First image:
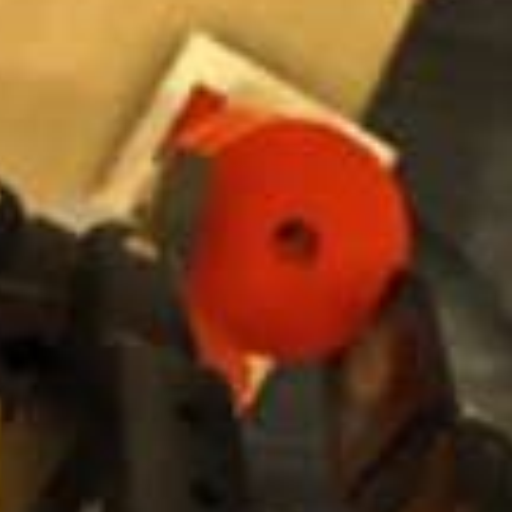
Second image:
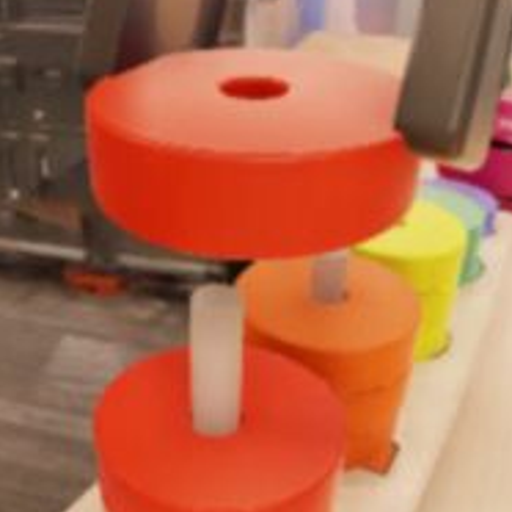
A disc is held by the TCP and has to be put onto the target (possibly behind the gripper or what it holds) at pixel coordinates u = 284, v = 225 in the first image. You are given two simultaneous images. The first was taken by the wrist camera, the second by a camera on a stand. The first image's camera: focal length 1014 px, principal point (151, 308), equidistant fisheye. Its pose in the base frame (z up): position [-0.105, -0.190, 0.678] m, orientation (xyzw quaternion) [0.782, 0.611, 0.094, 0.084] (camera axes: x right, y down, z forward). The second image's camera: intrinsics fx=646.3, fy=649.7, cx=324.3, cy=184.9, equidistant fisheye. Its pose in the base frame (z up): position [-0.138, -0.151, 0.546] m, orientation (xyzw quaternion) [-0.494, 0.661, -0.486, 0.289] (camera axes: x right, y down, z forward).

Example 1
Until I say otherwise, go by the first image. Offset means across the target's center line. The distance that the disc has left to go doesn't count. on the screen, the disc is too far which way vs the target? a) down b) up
b

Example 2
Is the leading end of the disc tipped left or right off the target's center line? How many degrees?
2 deg left

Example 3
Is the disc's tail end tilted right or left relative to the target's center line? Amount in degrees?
2 deg right

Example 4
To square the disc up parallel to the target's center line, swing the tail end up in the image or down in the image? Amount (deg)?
4 deg down
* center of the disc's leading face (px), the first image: (279, 234)
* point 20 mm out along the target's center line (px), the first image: (306, 247)
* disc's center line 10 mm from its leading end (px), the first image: (293, 241)
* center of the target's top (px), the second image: (217, 295)
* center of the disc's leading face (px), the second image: (254, 174)
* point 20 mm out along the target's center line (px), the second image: (223, 144)
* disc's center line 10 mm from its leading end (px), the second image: (257, 90)
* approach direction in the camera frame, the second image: [-0.10, 0.93, 0.36]
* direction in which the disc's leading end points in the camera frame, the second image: [-0.06, 0.90, 0.43]
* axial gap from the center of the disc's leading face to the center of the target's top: 17.1 mm
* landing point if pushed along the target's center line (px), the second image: (247, 303)
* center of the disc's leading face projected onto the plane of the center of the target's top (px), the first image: (263, 217)

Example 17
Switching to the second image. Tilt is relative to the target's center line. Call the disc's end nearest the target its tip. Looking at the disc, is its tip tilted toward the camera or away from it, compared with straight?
away
